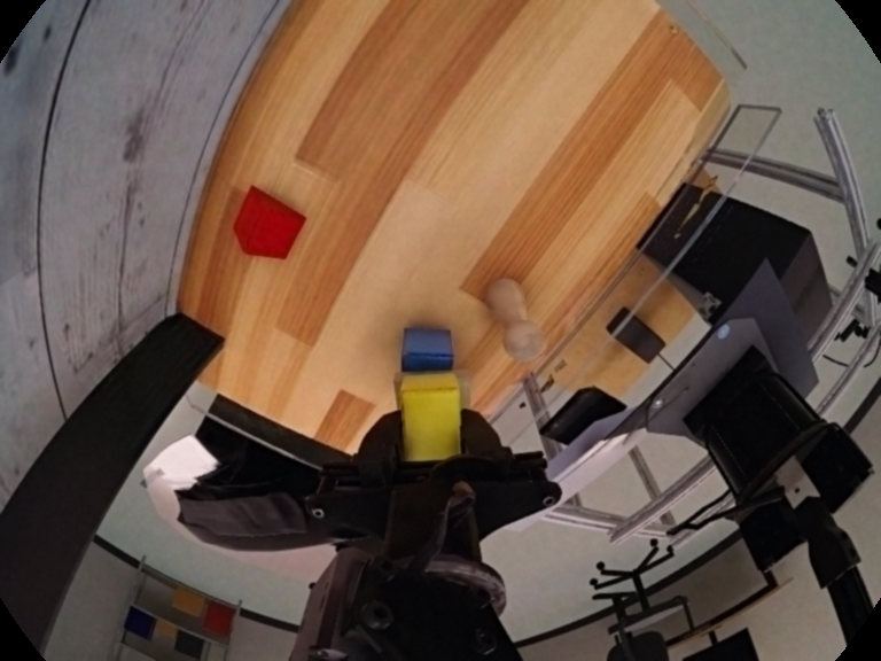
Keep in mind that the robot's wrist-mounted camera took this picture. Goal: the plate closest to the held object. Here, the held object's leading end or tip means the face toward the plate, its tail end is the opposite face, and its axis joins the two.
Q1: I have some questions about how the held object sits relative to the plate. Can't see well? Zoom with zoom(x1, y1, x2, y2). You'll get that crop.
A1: zoom(380, 360, 520, 500)
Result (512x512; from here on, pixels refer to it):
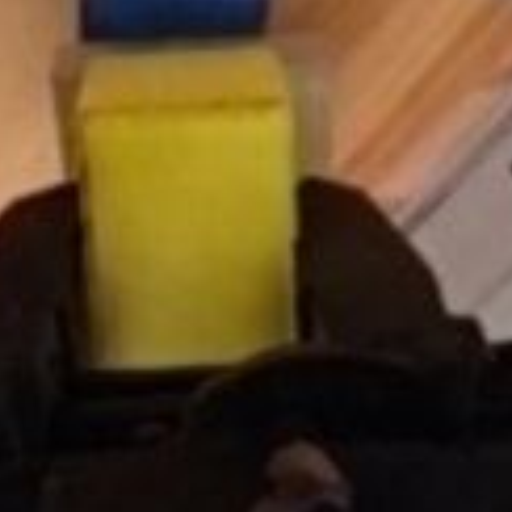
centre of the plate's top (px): (198, 181)
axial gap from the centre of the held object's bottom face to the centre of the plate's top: 12.5 mm
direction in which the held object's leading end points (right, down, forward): [-0.02, -0.13, 0.99]
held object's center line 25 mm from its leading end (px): (194, 308)

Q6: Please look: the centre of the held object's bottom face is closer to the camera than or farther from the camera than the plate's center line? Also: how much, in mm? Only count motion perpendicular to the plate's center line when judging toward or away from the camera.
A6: farther, 0.3 mm
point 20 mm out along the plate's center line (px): (200, 272)
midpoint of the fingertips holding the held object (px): (193, 242)
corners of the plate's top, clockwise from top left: (47, 76), (336, 64), (329, 270), (77, 280)
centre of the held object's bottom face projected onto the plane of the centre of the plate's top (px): (193, 182)
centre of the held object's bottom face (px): (194, 238)

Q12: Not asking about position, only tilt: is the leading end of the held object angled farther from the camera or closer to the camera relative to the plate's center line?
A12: farther

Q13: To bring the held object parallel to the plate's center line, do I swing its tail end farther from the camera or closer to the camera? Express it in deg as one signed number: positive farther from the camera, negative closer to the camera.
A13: 23
